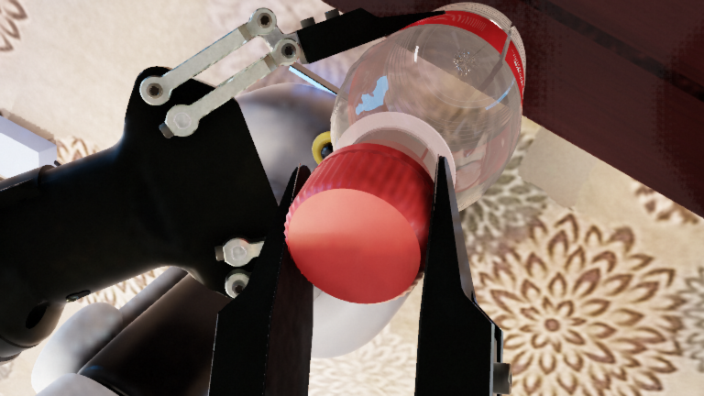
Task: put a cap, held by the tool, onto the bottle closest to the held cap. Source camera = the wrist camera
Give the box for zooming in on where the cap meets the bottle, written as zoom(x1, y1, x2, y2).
zoom(270, 20, 540, 290)
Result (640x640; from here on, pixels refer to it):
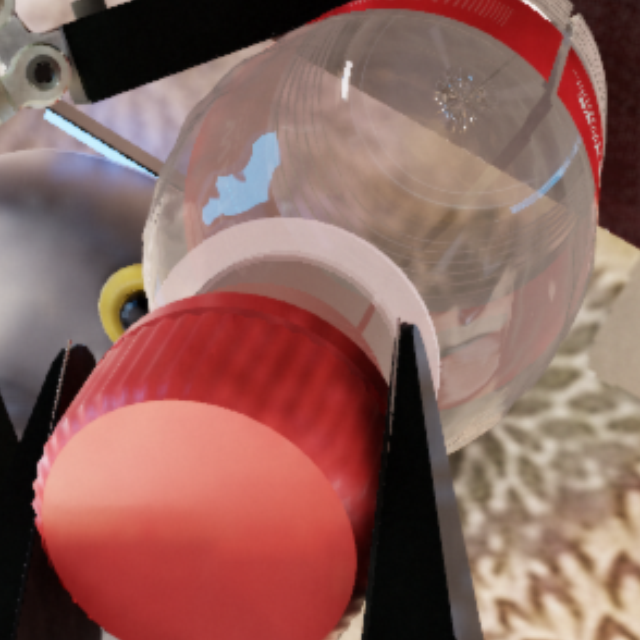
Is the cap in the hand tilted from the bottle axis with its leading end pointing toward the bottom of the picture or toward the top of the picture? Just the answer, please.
up
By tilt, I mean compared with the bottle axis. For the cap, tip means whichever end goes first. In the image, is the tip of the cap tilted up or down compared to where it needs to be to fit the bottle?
up
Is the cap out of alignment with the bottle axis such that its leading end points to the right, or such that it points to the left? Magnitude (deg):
left, 1 degree
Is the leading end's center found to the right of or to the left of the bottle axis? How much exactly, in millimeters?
right, 0.8 mm
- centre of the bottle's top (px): (286,368)
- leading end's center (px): (244,441)
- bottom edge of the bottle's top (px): (282,506)
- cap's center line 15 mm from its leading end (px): (202,527)
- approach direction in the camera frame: [0.28, -0.36, 0.89]
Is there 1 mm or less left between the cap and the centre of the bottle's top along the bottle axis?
no
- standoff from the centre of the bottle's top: 20.9 mm
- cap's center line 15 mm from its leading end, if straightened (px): (200,507)
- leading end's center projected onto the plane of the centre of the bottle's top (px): (293,368)
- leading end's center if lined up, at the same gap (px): (236,441)
